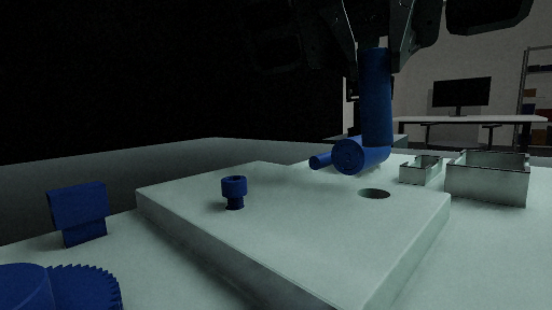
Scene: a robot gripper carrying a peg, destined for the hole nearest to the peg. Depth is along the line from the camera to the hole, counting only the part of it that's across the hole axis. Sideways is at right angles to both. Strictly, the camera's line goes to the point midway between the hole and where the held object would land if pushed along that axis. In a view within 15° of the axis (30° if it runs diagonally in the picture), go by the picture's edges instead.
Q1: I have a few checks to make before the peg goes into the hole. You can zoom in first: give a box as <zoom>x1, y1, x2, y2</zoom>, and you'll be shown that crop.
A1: <zoom>270, 30, 500, 260</zoom>
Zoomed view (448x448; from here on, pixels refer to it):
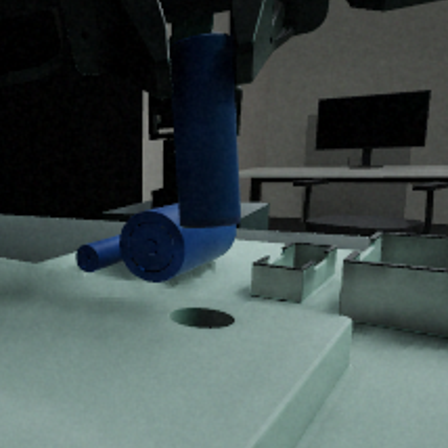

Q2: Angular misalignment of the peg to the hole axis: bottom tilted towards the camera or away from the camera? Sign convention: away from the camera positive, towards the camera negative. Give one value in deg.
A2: -4.1

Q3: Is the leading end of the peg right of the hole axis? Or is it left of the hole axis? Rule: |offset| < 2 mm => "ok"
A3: ok

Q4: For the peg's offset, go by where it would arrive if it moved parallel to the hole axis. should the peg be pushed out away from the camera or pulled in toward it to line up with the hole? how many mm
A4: pulled in toward the camera, 5.6 mm

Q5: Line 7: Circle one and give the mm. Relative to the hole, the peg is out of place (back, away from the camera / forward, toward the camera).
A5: Back, away from the camera, 5.6 mm

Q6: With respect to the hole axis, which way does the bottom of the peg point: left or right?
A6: Right

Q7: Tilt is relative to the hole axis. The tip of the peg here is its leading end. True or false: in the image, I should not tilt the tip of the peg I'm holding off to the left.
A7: False
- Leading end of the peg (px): [209, 225]
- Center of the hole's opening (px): [200, 317]
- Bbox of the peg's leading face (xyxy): [180, 222, 241, 228]
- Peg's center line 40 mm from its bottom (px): [201, 77]
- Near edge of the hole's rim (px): [200, 327]
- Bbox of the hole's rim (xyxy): [169, 307, 234, 327]
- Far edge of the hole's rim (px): [201, 307]
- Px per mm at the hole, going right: 3.9
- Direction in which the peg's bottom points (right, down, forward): [0.09, 0.99, 0.09]
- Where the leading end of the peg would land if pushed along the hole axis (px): [207, 311]
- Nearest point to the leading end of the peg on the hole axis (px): [203, 228]
